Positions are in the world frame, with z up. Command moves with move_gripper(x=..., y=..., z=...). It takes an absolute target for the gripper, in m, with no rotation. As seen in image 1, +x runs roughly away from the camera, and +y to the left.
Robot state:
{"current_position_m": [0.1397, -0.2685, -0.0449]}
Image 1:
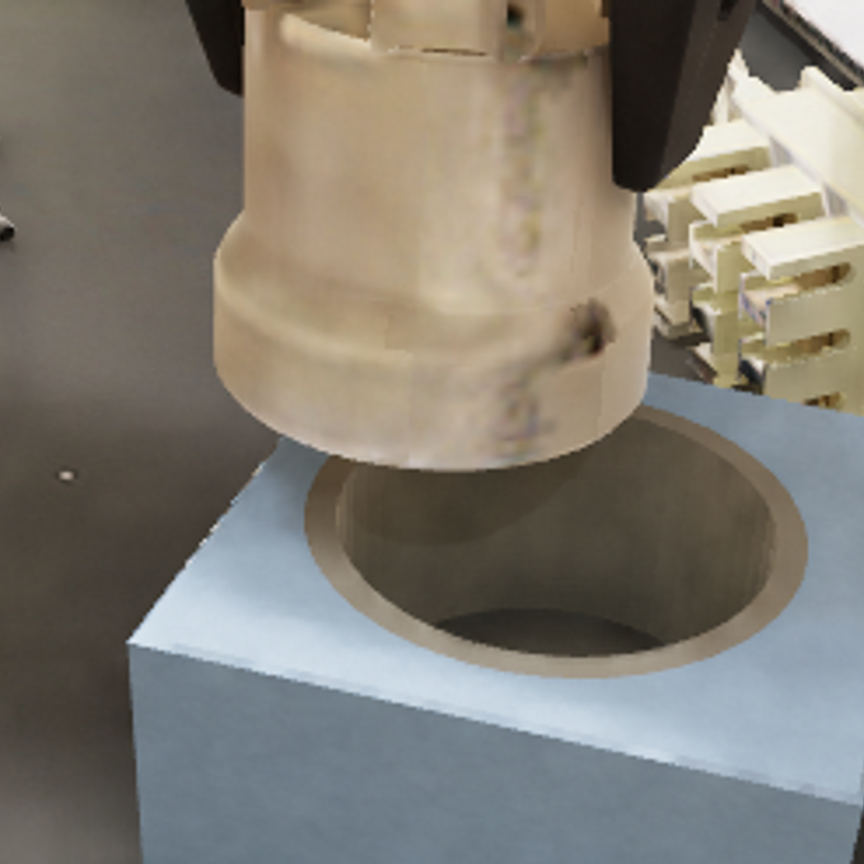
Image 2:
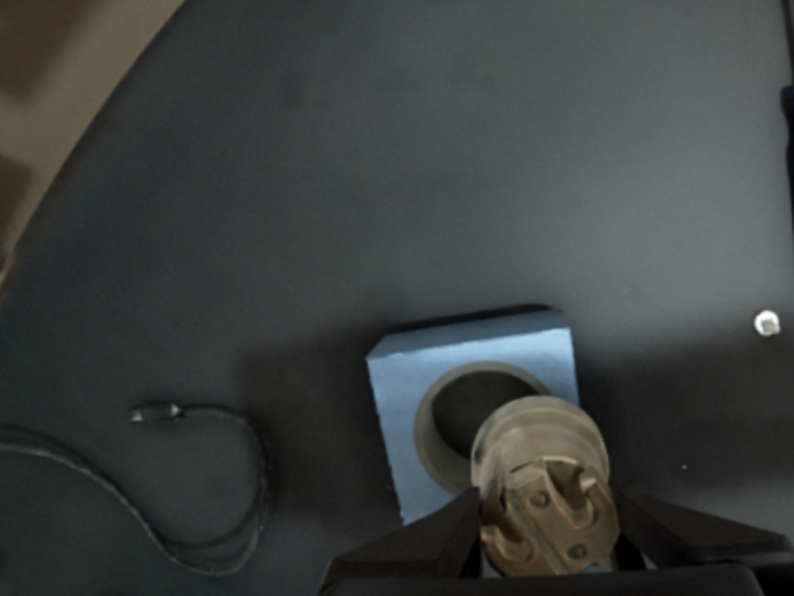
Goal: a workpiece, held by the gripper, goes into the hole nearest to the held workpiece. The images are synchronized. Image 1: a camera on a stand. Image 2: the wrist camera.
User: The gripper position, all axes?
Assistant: [0.1397, -0.2685, -0.0449]
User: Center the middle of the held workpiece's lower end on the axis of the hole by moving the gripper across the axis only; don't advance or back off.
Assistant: move_gripper(x=0.1292, y=-0.2804, z=-0.0449)
